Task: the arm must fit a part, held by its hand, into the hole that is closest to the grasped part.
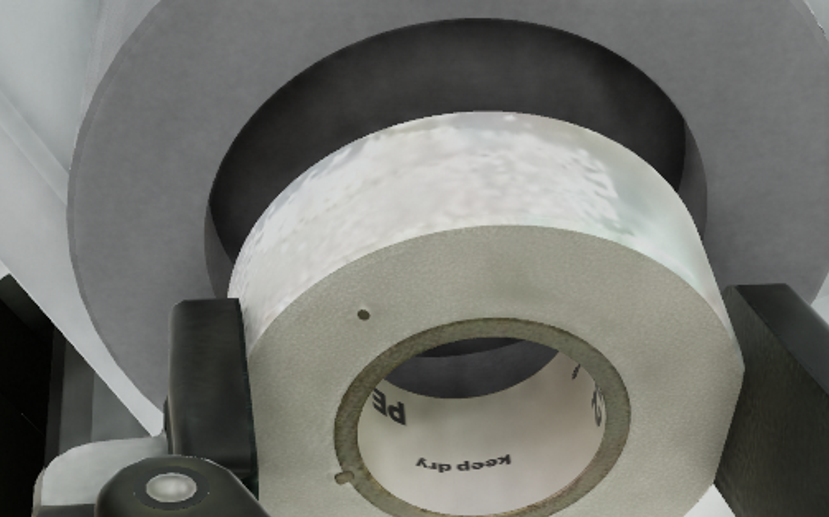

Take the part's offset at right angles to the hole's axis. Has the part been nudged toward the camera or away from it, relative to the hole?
Away from it
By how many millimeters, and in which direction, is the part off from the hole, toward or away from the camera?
4.4 mm away from the camera
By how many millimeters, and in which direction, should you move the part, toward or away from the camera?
4.4 mm toward the camera
